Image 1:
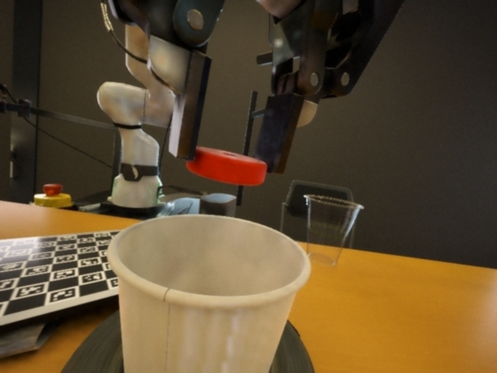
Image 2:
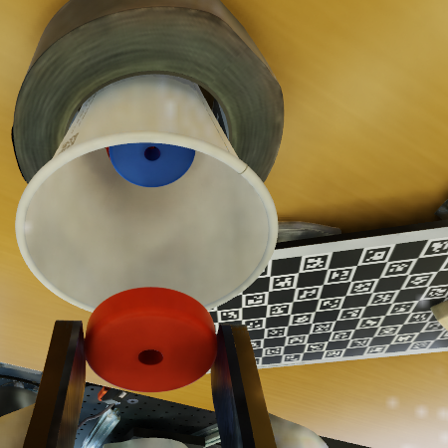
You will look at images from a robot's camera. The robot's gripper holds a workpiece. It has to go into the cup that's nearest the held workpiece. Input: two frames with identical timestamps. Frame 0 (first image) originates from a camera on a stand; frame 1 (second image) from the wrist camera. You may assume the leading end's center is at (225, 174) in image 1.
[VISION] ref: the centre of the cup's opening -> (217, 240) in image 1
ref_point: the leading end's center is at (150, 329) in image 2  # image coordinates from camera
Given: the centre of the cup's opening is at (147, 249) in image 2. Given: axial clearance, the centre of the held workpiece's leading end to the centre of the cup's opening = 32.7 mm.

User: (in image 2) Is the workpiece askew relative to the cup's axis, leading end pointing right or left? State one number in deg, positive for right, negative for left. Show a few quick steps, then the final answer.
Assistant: Leading end at (150, 329)
10 mm back along its center line: (150, 358)
If it were straight, that would be at (151, 360)
The difference has a component of 0.3 px left
At about 3.63 px/mm, that's 0.3 / 3.63 = 0.1 mm
Its rear end leans asin(0.1 / 10) = 1° that way, so its leading end points right
Answer: 1
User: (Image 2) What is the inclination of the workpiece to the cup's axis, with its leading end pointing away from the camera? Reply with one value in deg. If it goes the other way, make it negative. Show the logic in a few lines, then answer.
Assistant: If it were straight, the workpiece would be seen about 57° from end-on
It's seen about 50° from end-on
Its rear end leans 57 - 50 = 7° toward the camera, so its leading end points away from the camera
Answer: 7
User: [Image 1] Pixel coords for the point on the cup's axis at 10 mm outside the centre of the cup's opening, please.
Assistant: (220, 220)
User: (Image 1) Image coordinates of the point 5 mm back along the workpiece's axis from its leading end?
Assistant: (227, 164)
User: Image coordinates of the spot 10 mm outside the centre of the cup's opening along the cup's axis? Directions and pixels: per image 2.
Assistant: (147, 270)
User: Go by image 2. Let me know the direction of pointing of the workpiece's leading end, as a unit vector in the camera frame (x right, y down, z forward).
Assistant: [0.01, -0.63, 0.78]
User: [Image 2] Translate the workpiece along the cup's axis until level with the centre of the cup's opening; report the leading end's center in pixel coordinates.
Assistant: (148, 250)
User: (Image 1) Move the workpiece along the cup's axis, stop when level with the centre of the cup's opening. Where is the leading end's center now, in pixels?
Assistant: (216, 239)
